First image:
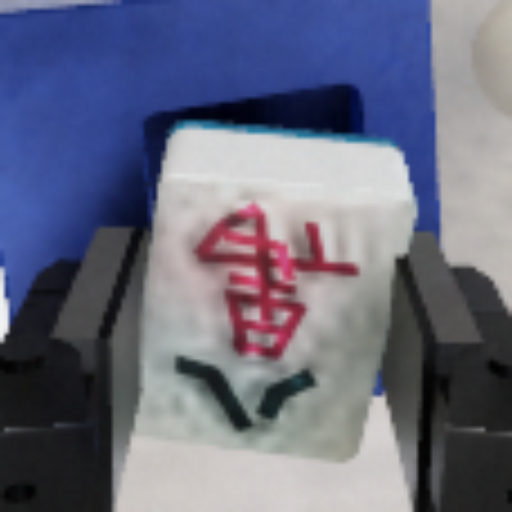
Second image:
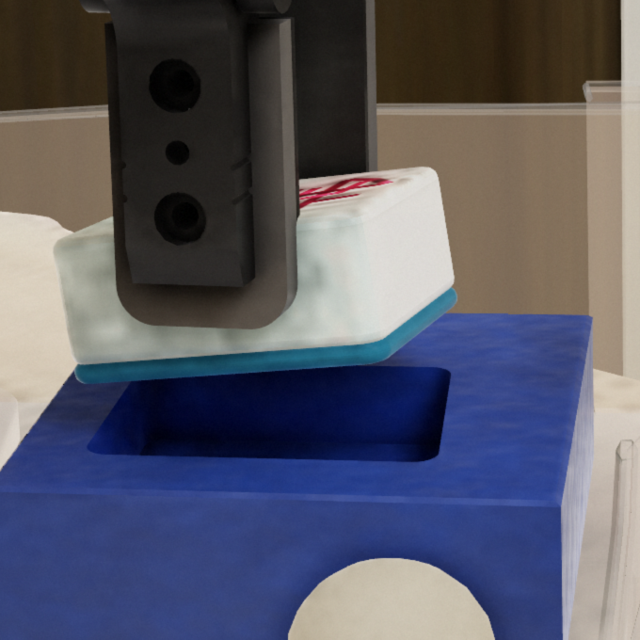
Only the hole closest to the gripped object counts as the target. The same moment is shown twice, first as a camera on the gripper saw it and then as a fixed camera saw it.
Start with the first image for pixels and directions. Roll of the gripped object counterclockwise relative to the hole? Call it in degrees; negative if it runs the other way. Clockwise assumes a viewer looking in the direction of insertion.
-13
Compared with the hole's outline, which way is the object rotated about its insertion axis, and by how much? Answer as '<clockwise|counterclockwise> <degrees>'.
clockwise 13
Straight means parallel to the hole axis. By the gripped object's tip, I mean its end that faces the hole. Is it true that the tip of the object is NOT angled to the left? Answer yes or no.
yes
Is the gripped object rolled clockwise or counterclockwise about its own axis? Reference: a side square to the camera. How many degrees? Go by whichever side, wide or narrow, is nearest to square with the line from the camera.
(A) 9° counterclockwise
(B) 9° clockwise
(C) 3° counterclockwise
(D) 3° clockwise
B
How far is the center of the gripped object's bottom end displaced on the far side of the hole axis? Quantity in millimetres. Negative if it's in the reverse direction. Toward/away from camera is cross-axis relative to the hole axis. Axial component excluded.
0.2
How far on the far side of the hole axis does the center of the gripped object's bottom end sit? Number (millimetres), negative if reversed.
0.2
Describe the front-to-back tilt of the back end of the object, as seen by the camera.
Leaning away from the camera
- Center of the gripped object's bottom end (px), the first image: [265, 253]
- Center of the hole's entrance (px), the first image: [262, 230]
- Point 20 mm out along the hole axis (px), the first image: [276, 280]
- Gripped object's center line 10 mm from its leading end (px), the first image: [265, 289]
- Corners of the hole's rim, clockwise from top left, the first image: [137, 106], [361, 82], [378, 345], [168, 372]
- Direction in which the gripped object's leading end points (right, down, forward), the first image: [0.00, -0.37, 0.93]
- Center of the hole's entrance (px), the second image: [280, 409]
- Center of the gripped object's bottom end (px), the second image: [275, 343]
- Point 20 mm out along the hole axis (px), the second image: [273, 265]
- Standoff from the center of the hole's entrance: 9.0 mm
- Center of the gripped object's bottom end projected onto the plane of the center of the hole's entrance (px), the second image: [278, 407]
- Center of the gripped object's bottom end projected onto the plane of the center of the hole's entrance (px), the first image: [259, 232]
